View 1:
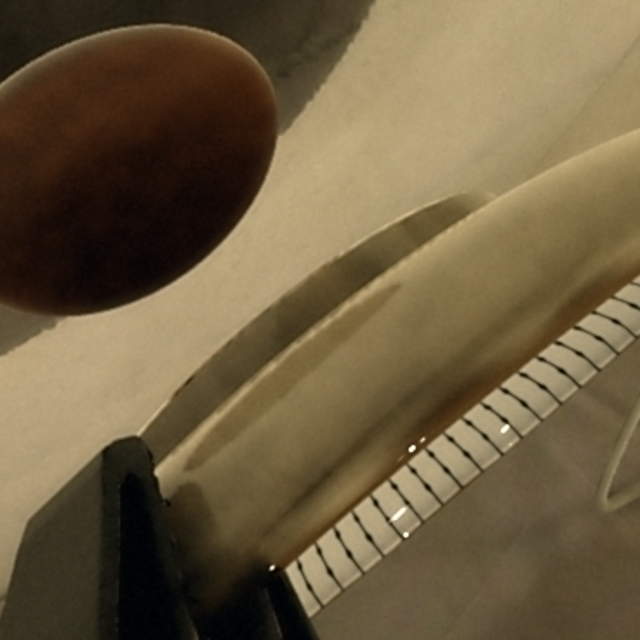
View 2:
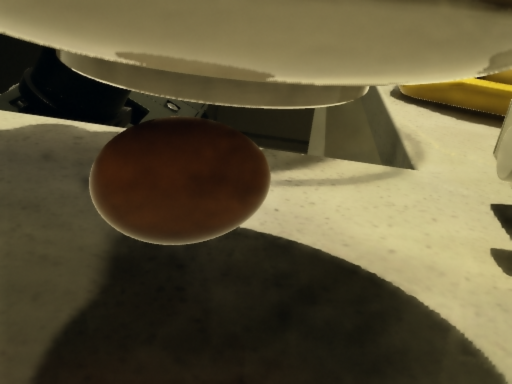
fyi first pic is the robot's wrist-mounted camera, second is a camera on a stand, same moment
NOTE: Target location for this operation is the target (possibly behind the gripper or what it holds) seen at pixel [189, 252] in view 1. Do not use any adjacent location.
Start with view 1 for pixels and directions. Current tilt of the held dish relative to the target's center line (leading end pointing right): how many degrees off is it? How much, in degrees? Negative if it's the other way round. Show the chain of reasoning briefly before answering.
Leading end at (300, 359)
30 mm back along its center line: (414, 496)
If it were straight, that would be at (414, 495)
The difference has a component of 0.1 px left
At about 6.07 px/mm, that's 0.1 / 6.07 = 0.0 mm
Its tail end leans asin(0.0 / 30) = 0° that way
So: 0

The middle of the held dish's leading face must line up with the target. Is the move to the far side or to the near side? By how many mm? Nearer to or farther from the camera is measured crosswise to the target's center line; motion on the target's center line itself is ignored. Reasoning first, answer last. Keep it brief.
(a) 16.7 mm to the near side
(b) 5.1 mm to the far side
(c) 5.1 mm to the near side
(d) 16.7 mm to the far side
View 1: leading end at (300, 359), target at (189, 252)
View 2: leading end at (216, 67), target at (190, 122)
Let g be the gap along the axis, d the offset away from view 1's camera, and s the offset to the right in view 1
s ≈ 2.8 mm
In view 1 it looks 26.0 mm out along the axis: 0.95 g + 0.32 d = 26.0
In view 2 it looks 16.5 mm out along the axis: 0.96 g - 0.27 d + 0.05 s = 16.5
Solving: g = 21.7 mm, d = 16.7 mm
So: a

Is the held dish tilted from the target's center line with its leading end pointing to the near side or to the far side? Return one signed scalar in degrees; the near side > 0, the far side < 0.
0
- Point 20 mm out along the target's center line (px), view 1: (267, 345)
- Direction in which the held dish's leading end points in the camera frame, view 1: [-0.63, -0.74, 0.22]
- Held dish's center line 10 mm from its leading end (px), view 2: (219, 32)
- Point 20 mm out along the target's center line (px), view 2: (195, 61)
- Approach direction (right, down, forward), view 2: [-0.12, 0.92, 0.37]
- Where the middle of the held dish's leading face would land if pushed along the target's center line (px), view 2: (209, 139)
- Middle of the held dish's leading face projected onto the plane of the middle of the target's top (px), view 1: (222, 265)

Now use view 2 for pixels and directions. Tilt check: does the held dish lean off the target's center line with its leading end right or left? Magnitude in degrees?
0°
